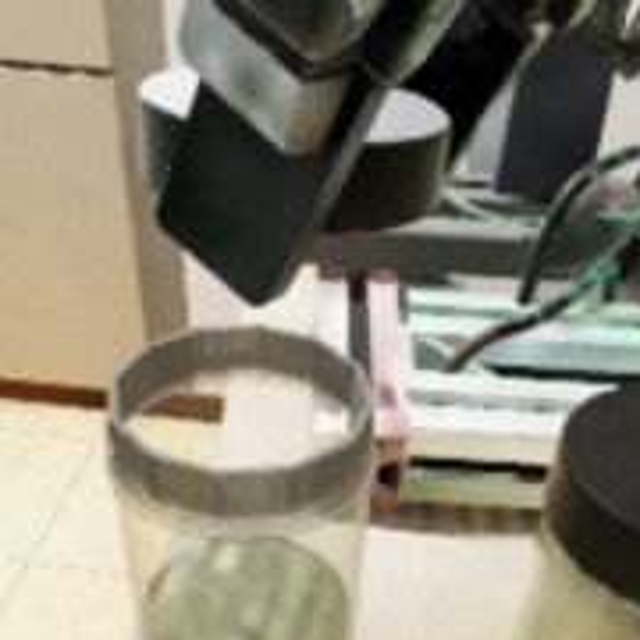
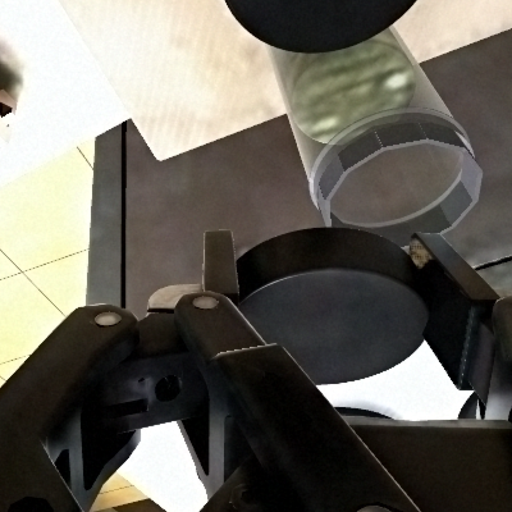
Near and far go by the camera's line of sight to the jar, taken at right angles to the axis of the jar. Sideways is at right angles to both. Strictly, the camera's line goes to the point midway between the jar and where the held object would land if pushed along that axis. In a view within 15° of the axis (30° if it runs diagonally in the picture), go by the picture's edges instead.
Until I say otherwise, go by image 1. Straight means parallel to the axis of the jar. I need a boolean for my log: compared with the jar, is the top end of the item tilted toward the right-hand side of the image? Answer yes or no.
yes

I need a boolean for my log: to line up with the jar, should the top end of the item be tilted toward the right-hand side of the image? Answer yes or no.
no

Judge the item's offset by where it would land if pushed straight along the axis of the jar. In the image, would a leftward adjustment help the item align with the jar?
Yes

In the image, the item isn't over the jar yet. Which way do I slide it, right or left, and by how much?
Left, 8.3 mm

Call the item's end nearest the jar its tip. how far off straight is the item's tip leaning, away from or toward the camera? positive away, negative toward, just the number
-4.8°

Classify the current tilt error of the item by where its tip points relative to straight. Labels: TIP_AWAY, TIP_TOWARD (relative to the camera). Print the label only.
TIP_TOWARD

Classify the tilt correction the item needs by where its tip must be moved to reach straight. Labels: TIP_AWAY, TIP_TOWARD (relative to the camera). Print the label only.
TIP_AWAY

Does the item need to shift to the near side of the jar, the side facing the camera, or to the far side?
near

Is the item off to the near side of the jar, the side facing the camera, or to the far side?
far
